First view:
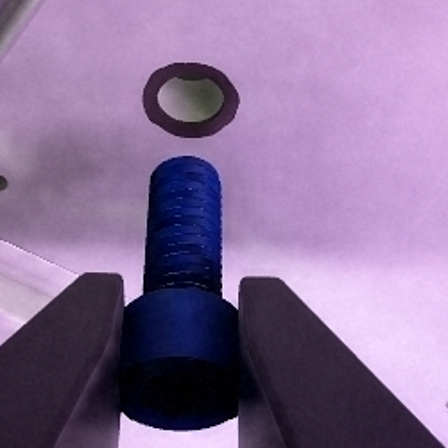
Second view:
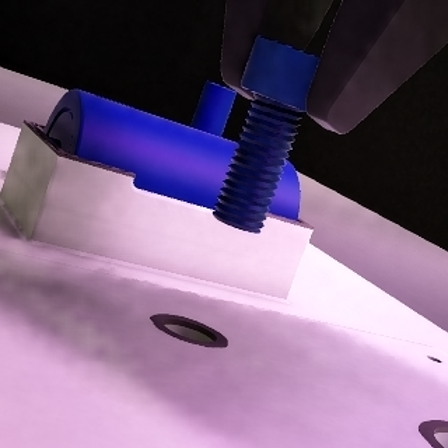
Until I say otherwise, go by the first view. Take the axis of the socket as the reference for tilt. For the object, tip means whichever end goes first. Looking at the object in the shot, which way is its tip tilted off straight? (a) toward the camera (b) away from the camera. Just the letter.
a
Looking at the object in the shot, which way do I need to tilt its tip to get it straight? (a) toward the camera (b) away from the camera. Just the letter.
b
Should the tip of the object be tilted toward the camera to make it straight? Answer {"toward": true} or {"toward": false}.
{"toward": false}
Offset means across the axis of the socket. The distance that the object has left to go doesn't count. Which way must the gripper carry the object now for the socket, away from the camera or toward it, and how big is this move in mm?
Away from the camera, 2.6 mm.
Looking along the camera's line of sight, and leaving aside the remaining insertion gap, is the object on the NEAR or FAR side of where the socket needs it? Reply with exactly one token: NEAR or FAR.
NEAR
